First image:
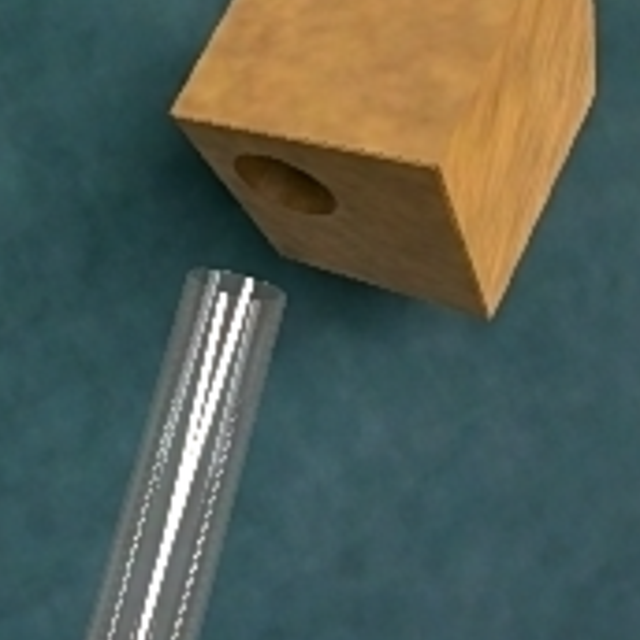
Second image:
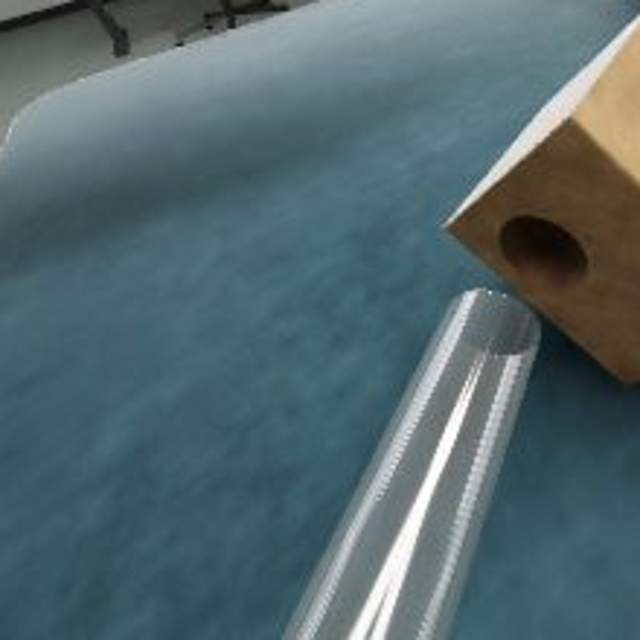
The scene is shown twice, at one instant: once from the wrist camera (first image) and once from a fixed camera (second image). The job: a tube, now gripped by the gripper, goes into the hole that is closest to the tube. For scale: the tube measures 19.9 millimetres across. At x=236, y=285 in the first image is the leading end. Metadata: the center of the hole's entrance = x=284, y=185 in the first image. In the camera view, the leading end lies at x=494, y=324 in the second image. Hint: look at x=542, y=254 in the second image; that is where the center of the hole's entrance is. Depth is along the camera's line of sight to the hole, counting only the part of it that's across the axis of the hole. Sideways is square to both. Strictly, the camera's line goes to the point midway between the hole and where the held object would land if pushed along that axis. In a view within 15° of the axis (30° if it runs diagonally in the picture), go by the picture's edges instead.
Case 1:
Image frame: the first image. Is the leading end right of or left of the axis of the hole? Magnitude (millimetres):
right, 0.9 mm
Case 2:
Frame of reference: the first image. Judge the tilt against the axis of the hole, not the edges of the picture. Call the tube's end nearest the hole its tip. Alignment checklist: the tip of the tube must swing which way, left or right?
right
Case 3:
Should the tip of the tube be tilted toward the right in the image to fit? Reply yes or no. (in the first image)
yes
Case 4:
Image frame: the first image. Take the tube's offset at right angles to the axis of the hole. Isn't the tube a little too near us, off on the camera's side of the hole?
Yes
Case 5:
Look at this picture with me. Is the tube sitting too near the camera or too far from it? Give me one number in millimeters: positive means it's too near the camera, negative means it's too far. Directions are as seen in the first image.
+2.5 mm
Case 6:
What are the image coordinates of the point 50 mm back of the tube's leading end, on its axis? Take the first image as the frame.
x=168, y=537
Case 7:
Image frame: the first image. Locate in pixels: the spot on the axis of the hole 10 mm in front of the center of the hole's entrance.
x=262, y=227
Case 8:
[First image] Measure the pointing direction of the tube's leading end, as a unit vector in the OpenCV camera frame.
[0.28, -0.94, 0.18]
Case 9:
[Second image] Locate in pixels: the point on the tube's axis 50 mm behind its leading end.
x=380, y=606
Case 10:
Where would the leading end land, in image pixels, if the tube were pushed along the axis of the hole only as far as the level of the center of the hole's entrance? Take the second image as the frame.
x=542, y=246
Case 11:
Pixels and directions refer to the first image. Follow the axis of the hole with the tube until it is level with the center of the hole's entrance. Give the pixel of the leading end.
x=289, y=183
